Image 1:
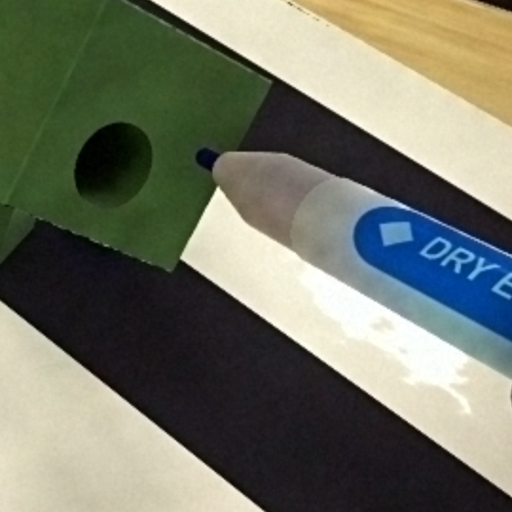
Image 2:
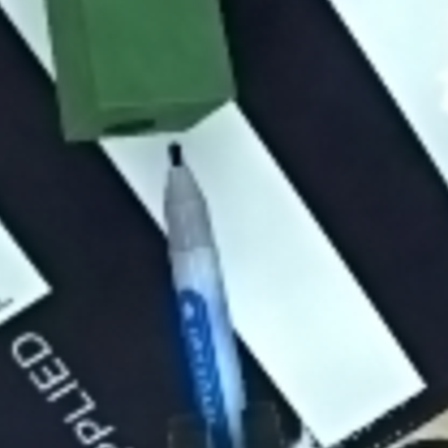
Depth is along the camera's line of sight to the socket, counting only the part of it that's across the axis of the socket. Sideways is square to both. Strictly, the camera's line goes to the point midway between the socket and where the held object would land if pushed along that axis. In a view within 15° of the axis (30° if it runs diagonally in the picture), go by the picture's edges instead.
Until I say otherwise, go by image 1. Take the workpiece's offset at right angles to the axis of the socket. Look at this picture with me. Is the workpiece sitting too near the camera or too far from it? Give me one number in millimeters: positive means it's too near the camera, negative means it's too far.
-6.3 mm
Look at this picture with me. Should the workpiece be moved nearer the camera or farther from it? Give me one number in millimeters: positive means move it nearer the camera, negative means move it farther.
+6.3 mm
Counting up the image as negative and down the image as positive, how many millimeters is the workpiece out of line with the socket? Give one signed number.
-6.0 mm
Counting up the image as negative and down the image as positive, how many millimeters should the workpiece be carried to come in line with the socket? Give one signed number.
+6.0 mm
